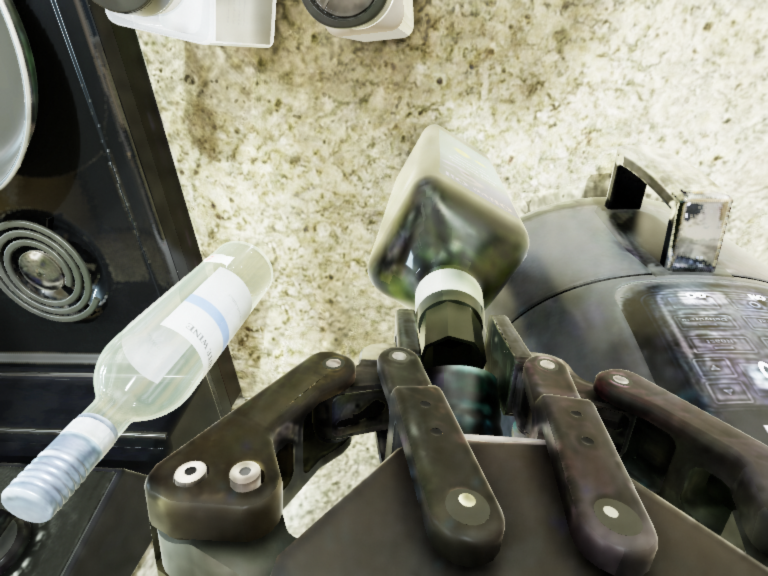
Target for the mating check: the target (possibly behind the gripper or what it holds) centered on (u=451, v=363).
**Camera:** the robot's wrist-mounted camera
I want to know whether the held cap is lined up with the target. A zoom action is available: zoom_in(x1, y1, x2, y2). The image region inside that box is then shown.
zoom_in(400, 310, 540, 450)
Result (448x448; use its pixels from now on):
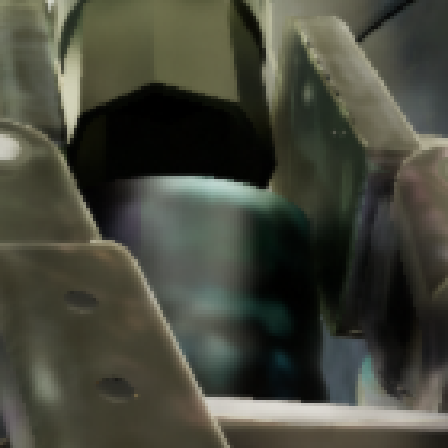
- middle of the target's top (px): [164, 172]
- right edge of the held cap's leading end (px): [312, 233]
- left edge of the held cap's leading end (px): [31, 235]
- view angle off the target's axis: 38°
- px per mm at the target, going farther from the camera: 6.7
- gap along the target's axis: 10.6 mm
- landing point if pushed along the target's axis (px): [167, 174]
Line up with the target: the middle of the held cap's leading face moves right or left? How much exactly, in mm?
0.3 mm left
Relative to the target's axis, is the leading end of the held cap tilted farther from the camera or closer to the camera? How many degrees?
27° closer
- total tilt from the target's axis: 27°
